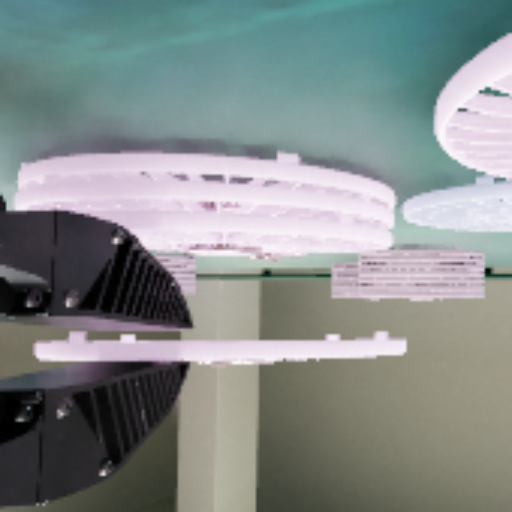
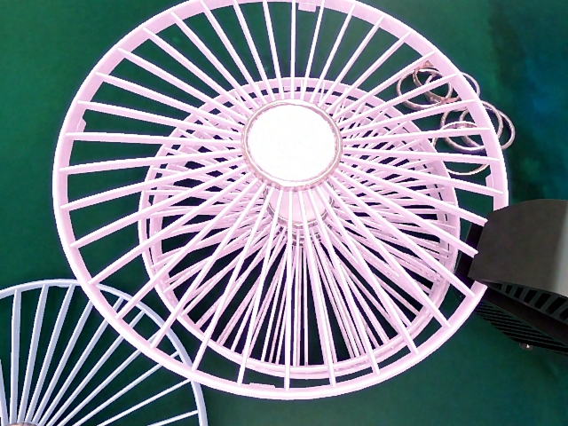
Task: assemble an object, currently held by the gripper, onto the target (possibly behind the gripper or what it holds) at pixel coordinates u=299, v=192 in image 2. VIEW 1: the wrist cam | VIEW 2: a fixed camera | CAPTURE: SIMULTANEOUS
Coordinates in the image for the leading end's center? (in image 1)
(237, 333)
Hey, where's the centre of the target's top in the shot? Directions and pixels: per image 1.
(222, 254)
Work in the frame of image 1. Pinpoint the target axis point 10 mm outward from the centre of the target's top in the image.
(222, 277)
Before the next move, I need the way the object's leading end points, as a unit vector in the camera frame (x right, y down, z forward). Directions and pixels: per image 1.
[-0.01, -0.99, 0.14]
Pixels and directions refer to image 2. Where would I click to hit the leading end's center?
(289, 159)
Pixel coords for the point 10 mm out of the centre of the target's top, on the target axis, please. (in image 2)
(300, 181)
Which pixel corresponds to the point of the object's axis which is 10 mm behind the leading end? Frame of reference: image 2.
(291, 143)
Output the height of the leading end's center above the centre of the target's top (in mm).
33.2 mm
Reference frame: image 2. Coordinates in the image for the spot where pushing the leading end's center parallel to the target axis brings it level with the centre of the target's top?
(287, 201)
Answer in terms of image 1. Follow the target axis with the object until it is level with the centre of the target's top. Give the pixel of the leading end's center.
(239, 254)
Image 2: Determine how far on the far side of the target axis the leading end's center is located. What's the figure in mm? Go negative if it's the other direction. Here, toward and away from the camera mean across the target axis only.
-4.6
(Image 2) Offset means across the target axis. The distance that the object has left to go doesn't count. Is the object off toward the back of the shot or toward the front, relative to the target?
Toward the front
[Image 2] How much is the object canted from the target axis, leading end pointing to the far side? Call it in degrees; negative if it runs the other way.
3
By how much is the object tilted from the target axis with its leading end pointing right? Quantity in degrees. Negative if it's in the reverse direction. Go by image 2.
-4
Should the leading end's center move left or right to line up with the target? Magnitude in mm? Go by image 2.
Right, 4.9 mm
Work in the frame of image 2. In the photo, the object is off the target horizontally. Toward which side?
The left side
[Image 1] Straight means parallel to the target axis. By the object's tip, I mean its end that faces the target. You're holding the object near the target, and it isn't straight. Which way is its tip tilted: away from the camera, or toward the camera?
away
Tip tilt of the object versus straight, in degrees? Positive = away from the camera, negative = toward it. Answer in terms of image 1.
+5°
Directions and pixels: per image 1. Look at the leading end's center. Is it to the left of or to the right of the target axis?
Right
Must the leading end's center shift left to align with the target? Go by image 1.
Yes
